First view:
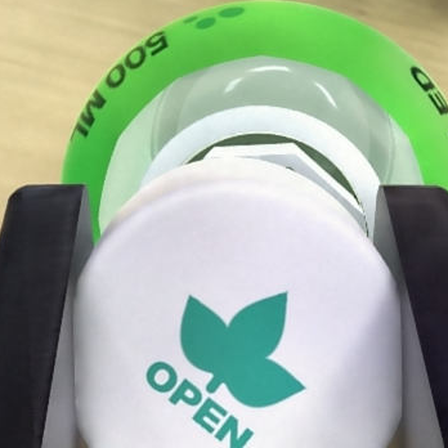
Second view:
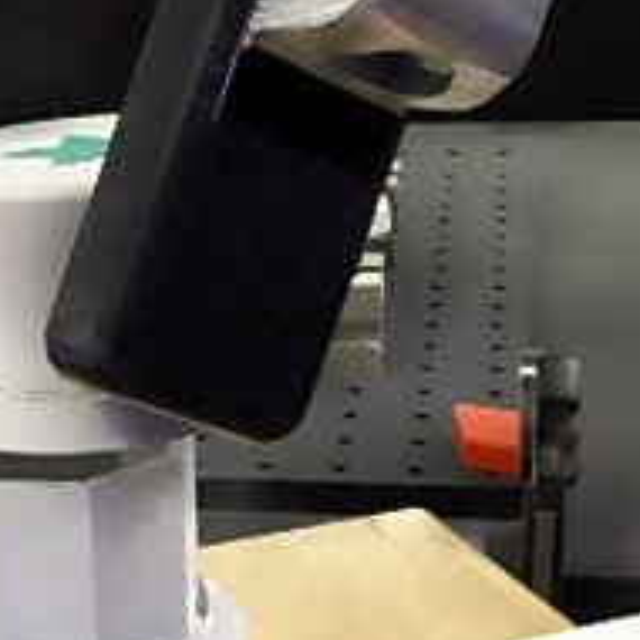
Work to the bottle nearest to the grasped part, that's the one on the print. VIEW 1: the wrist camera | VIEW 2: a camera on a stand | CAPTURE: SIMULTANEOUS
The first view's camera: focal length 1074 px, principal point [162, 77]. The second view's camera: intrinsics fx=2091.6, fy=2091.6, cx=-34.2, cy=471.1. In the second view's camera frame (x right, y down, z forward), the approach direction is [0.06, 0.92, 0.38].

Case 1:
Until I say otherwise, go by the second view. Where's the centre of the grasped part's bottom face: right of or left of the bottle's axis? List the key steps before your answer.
Leading end at [97, 394], bottle at [50, 433]
Gap along the axis ≈ 3.4 mm
Pushed straight on, it lands at [99, 432]
Its miss has a component of 48.7 px right
Scale that way ≈ 11.9 px/mm
Offset = 48.7 / 11.9 = 4.1 mm
=> right
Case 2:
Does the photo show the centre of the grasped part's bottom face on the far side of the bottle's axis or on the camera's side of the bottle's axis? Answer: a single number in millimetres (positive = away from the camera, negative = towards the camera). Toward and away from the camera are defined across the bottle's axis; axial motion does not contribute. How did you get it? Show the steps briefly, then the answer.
Leading end at [97, 394], bottle at [50, 433]
Gap along the axis ≈ 3.4 mm
Pushed straight on, it lands at [99, 432]
Its miss has a component of 1.0 px towards the camera
Scale that way ≈ 4.37 px/mm
Offset = 1.0 / 4.37 = 0.2 mm
=> -0.2
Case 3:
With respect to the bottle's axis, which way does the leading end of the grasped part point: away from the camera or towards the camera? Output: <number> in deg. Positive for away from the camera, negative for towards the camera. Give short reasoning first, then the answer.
If it were straight, the grasped part would be seen about 69° from end-on
It's seen about 72° from end-on
Its tail end leans 72 - 69 = 3° away from the camera, so its leading end points towards the camera
=> -3
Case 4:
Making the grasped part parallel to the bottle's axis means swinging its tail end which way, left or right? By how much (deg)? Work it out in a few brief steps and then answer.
Leading end at [97, 394]
20 mm back along its center line: [78, 157]
If it were straight, that would be at [87, 159]
The difference has a component of 9.0 px left
At about 12.52 px/mm, that's 9.0 / 12.52 = 0.7 mm
Its tail end leans asin(0.7 / 20) = 2° that way, so its leading end points right
=> right, 2°
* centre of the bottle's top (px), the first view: [256, 265]
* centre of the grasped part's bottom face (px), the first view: [231, 303]
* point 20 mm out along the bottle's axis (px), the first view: [250, 306]
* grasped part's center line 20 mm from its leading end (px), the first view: [234, 352]
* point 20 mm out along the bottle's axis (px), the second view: [38, 203]
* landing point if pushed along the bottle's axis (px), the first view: [233, 296]
